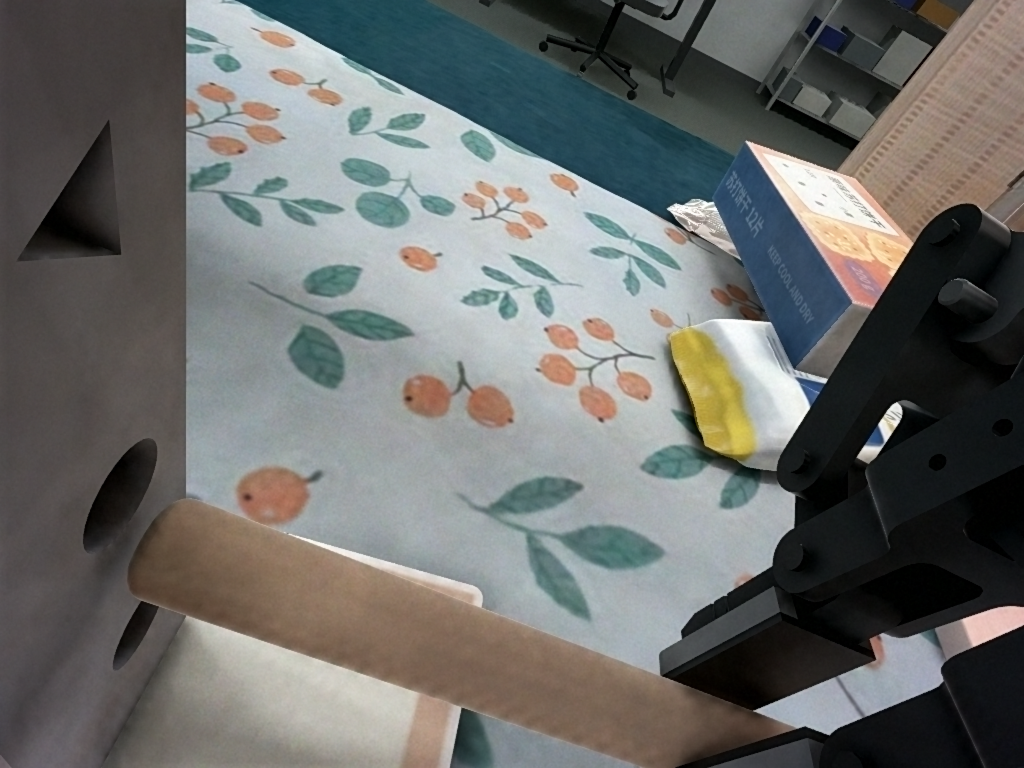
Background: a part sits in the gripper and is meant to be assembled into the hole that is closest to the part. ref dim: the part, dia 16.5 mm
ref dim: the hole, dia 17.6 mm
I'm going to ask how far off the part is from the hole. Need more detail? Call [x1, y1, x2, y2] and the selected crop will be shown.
[70, 210, 570, 710]
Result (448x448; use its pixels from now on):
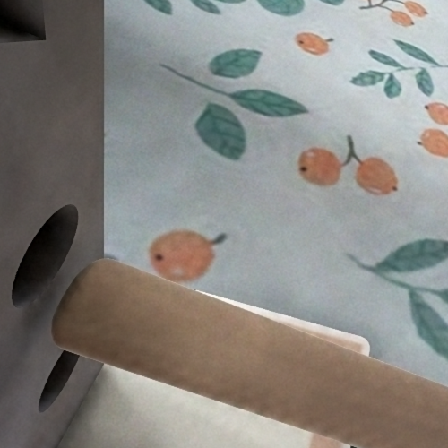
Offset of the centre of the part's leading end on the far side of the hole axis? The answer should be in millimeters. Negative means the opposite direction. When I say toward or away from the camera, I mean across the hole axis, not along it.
8.9
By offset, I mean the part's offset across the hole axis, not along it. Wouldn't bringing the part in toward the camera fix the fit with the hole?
Yes
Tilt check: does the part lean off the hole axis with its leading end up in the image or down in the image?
Up
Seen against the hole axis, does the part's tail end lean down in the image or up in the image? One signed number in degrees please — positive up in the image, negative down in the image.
-3
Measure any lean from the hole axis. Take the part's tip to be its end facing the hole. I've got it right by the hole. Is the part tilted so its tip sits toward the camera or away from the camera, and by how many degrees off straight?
Tip toward the camera, 6°
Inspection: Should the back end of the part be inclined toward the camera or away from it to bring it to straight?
The back end should be inclined 6° toward the camera.
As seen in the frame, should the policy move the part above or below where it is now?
Above
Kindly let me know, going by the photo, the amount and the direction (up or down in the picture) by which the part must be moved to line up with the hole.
Up, 5.1 mm
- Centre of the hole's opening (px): (47, 255)
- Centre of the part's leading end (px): (64, 293)
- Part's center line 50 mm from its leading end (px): (320, 385)
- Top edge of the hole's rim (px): (74, 205)
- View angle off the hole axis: 72°
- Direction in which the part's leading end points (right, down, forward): [-0.87, -0.43, -0.23]
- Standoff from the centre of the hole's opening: 2.6 mm
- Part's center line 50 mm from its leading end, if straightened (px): (330, 375)
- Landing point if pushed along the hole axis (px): (49, 289)
